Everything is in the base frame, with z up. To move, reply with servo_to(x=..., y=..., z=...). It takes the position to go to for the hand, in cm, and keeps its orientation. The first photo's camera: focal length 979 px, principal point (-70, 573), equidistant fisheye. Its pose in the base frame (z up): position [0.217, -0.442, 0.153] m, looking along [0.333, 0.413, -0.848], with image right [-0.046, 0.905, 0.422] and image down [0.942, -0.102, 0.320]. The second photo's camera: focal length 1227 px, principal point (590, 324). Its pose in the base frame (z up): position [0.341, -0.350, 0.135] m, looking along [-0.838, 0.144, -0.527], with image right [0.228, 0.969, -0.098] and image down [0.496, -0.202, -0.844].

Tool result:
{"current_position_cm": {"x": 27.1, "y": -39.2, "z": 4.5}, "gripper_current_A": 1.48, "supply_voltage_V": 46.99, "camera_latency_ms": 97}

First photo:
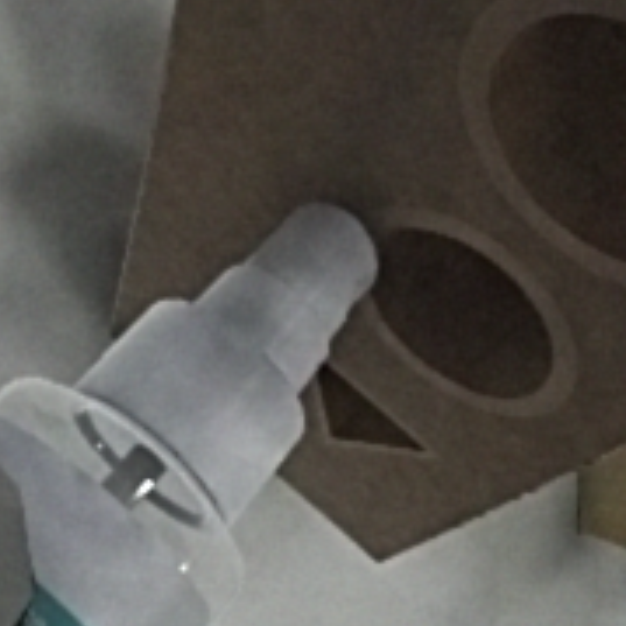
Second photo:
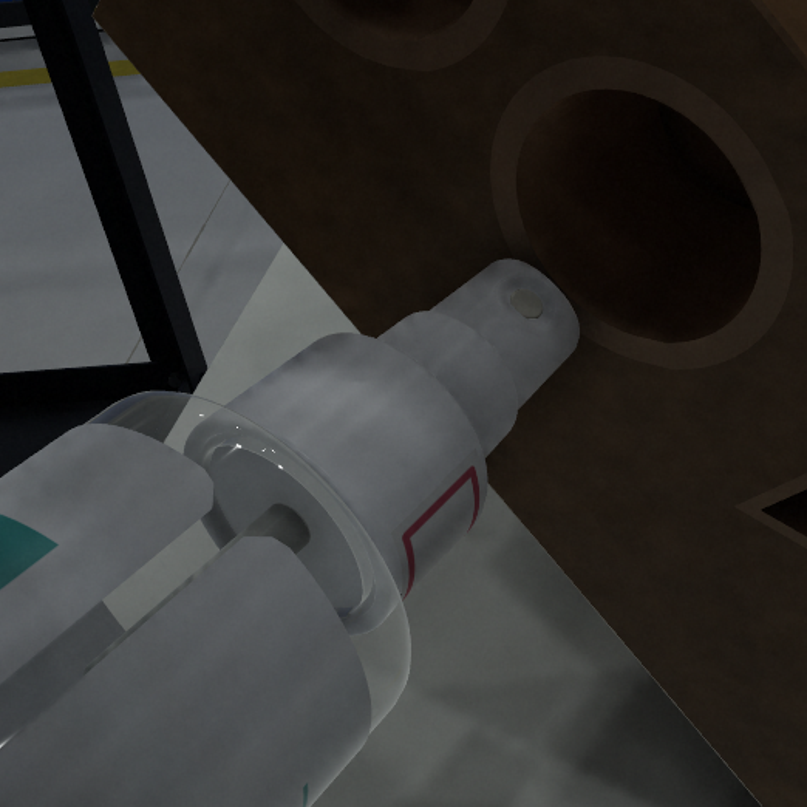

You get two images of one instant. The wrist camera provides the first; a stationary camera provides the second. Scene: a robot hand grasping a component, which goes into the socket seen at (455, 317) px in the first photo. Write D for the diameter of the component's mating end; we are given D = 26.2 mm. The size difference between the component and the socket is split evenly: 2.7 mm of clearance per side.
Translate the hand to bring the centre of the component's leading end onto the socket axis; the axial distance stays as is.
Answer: servo_to(x=28.1, y=-38.2, z=5.8)
